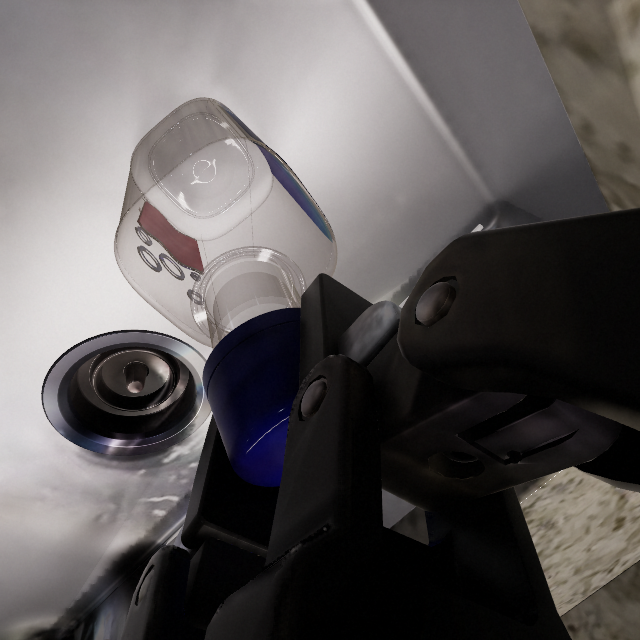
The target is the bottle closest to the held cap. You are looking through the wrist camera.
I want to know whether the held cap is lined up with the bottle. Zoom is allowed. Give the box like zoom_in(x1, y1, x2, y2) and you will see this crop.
zoom_in(150, 270, 380, 500)
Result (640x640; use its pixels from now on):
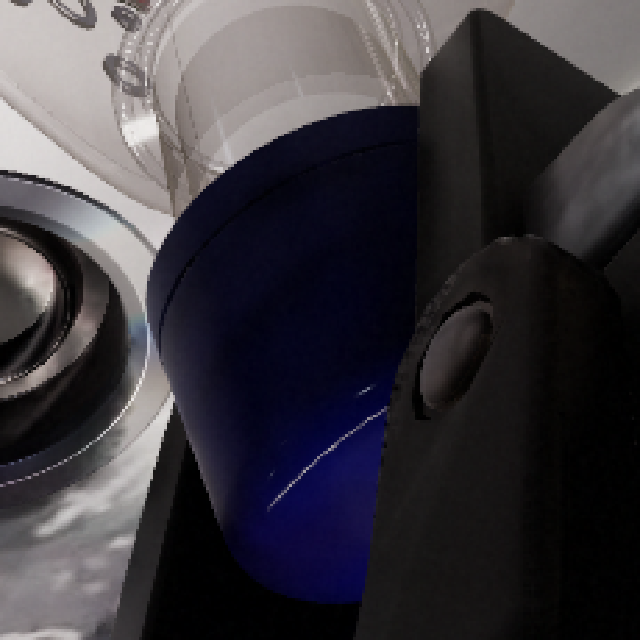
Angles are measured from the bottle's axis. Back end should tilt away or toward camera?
toward
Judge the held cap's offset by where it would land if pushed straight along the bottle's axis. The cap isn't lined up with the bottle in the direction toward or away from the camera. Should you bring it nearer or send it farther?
Farther
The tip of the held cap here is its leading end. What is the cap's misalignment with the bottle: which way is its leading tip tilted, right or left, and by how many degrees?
Left, 5 degrees
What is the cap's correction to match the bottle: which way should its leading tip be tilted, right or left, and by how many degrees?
Right, 5 degrees
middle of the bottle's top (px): (323,202)
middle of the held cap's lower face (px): (344,255)
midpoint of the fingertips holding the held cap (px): (415,264)
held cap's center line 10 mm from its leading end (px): (391,352)
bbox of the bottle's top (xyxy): [175, 75, 461, 317]
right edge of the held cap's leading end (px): (521,175)
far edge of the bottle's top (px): (361,307)
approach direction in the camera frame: [-0.30, -0.51, 0.80]
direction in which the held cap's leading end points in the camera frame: [-0.42, -0.65, 0.63]
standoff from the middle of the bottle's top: 11 mm
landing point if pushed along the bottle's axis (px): (317,181)
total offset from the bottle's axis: 2 mm
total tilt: 14°
